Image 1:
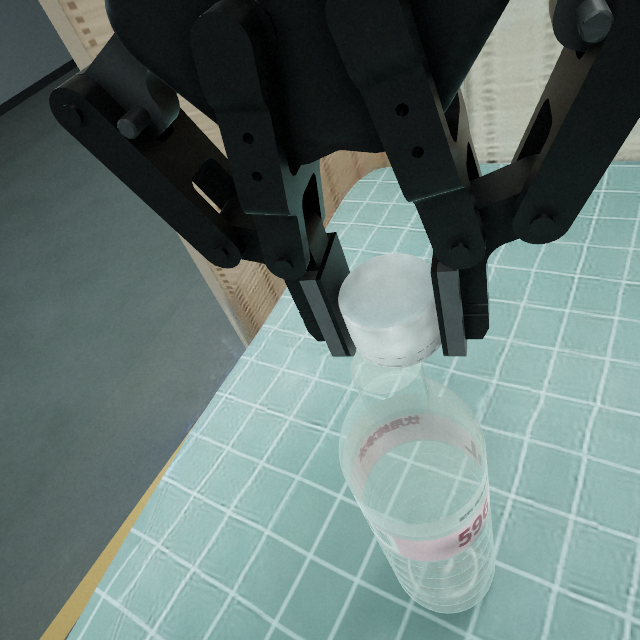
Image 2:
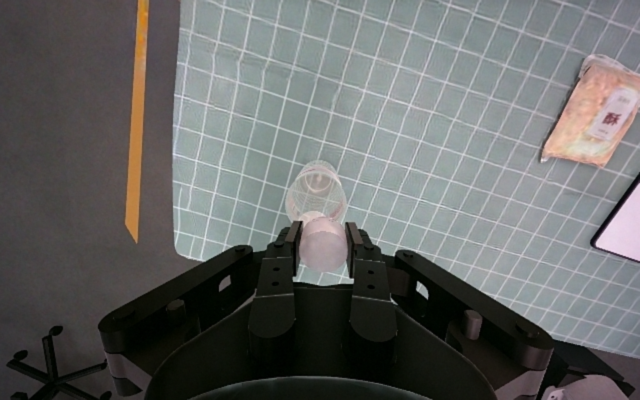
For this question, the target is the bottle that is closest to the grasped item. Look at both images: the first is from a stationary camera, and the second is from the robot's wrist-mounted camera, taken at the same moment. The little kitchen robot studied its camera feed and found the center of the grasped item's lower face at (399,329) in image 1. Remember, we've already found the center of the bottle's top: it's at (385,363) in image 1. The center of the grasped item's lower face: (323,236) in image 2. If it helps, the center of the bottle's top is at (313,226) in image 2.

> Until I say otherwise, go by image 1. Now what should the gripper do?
Swing the grasped item's tail end 2.1° right and 3.9° away from the camera, pivoting on its leading end. Shift the grasped item 7.7 mm left and 2.3 mm away from the camera. Then push it straight on.
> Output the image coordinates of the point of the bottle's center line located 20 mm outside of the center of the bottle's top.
(374,327)
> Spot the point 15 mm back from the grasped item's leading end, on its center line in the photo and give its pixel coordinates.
(390,300)
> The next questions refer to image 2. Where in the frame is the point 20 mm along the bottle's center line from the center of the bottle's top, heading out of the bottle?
(312,237)
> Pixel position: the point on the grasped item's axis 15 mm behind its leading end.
(323,247)
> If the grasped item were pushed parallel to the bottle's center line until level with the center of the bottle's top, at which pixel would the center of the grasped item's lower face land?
(323,226)
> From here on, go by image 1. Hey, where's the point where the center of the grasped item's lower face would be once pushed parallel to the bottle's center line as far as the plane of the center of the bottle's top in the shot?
(407,363)
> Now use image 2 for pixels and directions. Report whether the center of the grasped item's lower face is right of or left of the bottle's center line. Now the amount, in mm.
8.0 mm right
